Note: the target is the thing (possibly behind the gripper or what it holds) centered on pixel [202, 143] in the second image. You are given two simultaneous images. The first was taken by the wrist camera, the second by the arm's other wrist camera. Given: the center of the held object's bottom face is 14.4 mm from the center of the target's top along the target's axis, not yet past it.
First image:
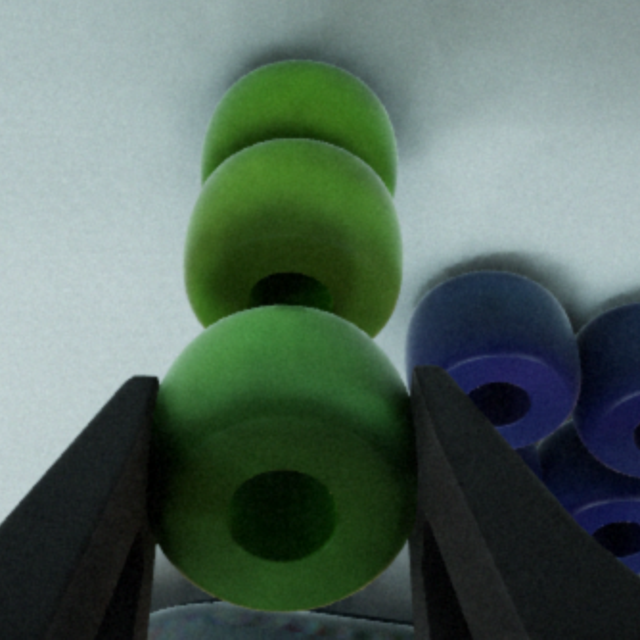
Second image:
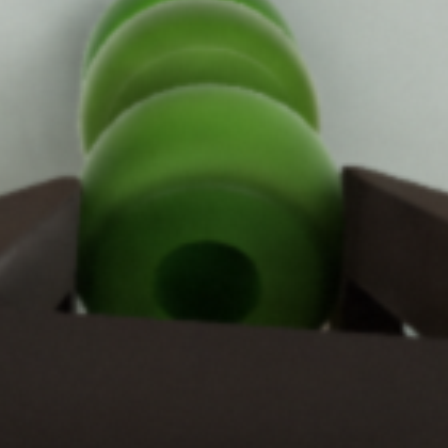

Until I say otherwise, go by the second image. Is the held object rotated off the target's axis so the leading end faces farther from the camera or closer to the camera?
closer
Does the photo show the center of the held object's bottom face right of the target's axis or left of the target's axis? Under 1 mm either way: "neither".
neither
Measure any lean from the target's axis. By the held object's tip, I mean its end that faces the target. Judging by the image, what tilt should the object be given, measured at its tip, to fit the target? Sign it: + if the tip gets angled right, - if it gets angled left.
-5.9°
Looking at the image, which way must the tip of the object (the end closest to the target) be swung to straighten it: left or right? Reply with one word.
left
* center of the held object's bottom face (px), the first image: (282, 399)
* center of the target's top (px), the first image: (290, 304)
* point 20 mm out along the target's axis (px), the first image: (281, 440)
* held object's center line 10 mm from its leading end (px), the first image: (282, 458)
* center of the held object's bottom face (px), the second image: (210, 182)
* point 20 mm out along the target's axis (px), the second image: (211, 201)
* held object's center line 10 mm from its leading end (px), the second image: (208, 236)
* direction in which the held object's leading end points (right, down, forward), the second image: [0.07, -0.52, 0.85]
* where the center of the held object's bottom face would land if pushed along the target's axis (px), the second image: (204, 141)
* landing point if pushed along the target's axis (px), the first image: (288, 305)
